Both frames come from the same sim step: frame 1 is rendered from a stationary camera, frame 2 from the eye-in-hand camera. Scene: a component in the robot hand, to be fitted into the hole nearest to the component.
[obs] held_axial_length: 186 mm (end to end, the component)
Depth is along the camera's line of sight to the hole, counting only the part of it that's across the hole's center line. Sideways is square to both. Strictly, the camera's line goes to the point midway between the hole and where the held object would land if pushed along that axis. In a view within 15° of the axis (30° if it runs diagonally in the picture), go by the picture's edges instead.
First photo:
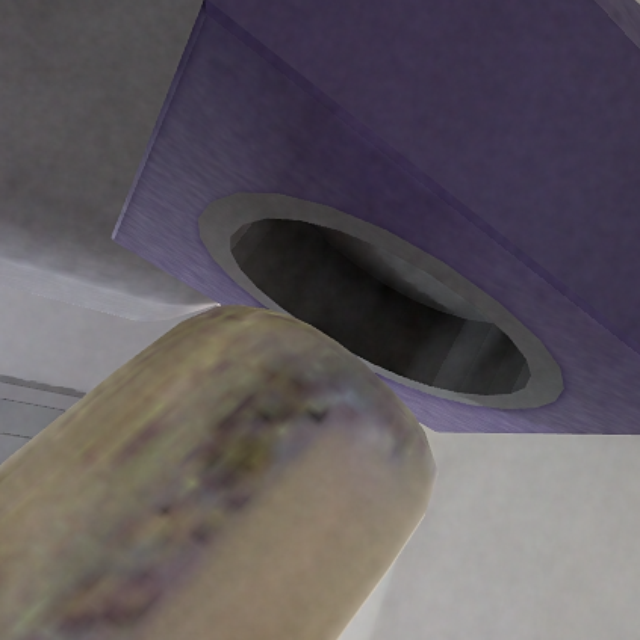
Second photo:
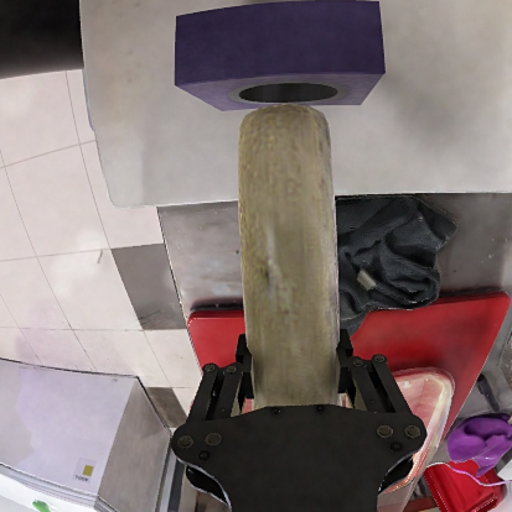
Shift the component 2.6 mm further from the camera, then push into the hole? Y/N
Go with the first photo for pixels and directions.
No. That move goes the wrong way. Swing the component's back end 12° to the right and 5° further from the camera, pivoting on its leading end. Move the component 2.6 mm nearer to the camera. Then push it straight in.
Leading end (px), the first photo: [338, 383]
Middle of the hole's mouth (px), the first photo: [379, 319]
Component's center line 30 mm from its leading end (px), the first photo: [165, 569]
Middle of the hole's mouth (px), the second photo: [288, 94]
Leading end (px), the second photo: [283, 114]
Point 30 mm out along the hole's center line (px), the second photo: [290, 151]
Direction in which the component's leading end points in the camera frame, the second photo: [-0.04, -1.00, 0.00]
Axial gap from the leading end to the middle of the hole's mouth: 10.4 mm
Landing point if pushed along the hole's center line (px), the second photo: [283, 94]
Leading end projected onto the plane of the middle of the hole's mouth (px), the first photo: [374, 323]
